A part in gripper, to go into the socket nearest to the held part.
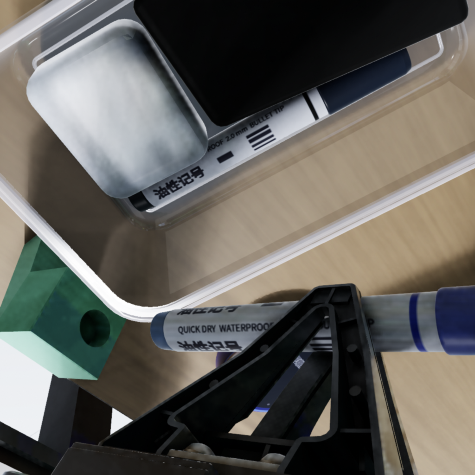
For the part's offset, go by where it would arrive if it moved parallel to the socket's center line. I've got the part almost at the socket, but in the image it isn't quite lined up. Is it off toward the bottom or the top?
bottom

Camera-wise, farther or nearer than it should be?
Nearer
